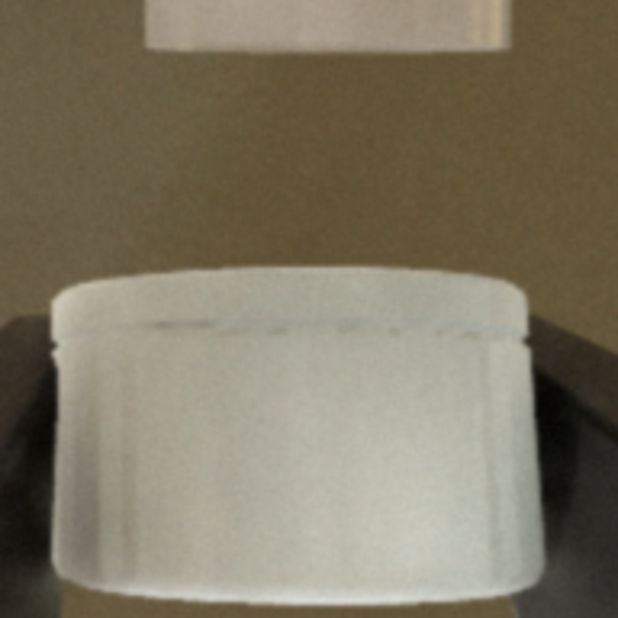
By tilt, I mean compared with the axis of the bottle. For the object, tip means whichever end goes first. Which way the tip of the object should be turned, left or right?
It should be turned to the right.
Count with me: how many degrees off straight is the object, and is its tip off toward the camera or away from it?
14.2 degrees, away from the camera.
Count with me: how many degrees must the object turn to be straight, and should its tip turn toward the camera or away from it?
14.2 degrees, toward the camera.
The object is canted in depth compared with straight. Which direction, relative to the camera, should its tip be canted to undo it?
Toward the camera
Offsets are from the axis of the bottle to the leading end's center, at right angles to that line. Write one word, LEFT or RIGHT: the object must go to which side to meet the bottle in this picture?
RIGHT
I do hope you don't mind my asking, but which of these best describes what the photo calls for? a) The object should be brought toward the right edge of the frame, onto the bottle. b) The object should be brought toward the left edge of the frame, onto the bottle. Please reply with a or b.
a
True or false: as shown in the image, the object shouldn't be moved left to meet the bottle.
True
